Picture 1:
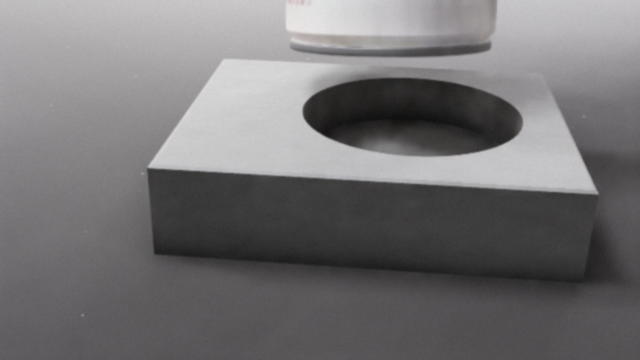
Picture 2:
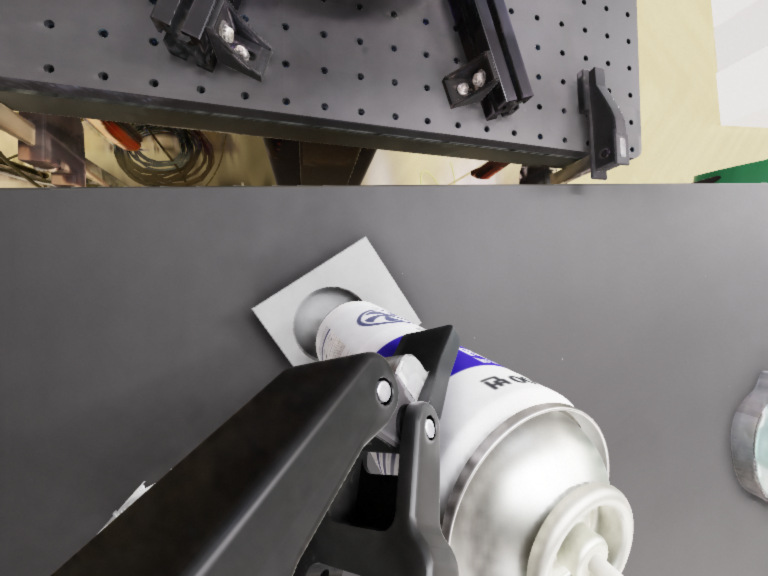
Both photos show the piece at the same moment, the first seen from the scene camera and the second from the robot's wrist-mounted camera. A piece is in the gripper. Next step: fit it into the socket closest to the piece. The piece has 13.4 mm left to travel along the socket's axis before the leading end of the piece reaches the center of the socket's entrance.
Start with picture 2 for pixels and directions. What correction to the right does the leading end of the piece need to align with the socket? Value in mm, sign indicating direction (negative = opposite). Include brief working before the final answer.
Leading end at [354, 338], socket at [332, 325]
Gap along the axis ≈ 13.4 mm
Pushed straight in, it lands at [351, 336]
Its miss has a component of 18.9 px to the right
Scale that way ≈ 1.25 px/mm
Offset = 18.9 / 1.25 = 15.1 mm
=> -15.1
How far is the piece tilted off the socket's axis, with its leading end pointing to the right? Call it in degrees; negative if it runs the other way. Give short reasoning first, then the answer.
Leading end at [354, 338]
50 mm back along its center line: [377, 360]
If it were straight, that would be at [367, 350]
The difference has a component of 11.3 px to the right
At about 1.6 px/mm, that's 11.3 / 1.6 = 7.1 mm
Its back end leans asin(7.1 / 50) = 8° that way, so its leading end points to the left
=> -8
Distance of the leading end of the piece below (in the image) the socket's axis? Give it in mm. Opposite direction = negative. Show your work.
Leading end at [354, 338], socket at [332, 325]
Gap along the axis ≈ 13.4 mm
Pushed straight in, it lands at [351, 336]
Its miss has a component of 11.6 px toward the bottom of the picture
Scale that way ≈ 1.25 px/mm
Offset = 11.6 / 1.25 = 9.3 mm
=> +9.3
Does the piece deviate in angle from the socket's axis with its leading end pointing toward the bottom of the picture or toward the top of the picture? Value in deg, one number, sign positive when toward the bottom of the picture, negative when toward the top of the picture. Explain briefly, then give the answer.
Leading end at [354, 338]
50 mm back along its center line: [377, 360]
If it were straight, that would be at [367, 350]
The difference has a component of 11.3 px toward the bottom of the picture
At about 1.64 px/mm, that's 11.3 / 1.64 = 6.9 mm
Its back end leans asin(6.9 / 50) = 8° that way, so its leading end points toward the top of the picture
=> -8
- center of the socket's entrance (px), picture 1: [411, 112]
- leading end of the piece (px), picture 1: [389, 48]
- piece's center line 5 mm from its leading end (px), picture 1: [389, 31]
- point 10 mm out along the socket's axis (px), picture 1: [414, 78]
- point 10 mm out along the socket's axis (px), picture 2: [333, 326]
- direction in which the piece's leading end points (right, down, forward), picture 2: [-0.38, -0.12, 0.92]
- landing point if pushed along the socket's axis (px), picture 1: [387, 92]
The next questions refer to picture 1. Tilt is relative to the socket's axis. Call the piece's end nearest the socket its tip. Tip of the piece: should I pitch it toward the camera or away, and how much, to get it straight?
Away, 11°
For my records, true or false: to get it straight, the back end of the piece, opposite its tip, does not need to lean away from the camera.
True
